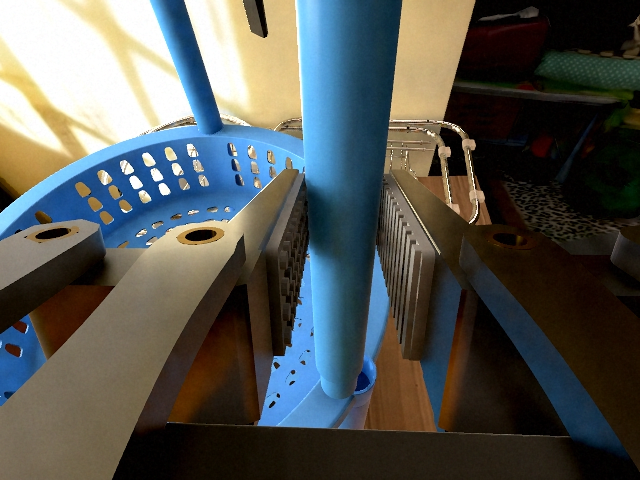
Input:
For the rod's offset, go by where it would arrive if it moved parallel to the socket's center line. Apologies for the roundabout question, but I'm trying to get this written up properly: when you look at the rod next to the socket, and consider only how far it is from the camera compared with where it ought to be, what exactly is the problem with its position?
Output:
It's too close to the camera
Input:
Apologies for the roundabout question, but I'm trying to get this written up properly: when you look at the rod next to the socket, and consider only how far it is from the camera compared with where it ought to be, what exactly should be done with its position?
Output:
Move it farther from the camera
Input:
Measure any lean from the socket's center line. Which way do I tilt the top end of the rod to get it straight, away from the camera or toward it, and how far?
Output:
Toward the camera, 13 degrees
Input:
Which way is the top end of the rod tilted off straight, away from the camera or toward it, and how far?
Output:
Away from the camera, 13 degrees
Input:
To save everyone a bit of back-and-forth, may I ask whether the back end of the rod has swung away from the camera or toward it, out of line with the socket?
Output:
Away
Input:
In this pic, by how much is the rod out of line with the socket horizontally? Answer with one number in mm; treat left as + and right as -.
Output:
+8 mm
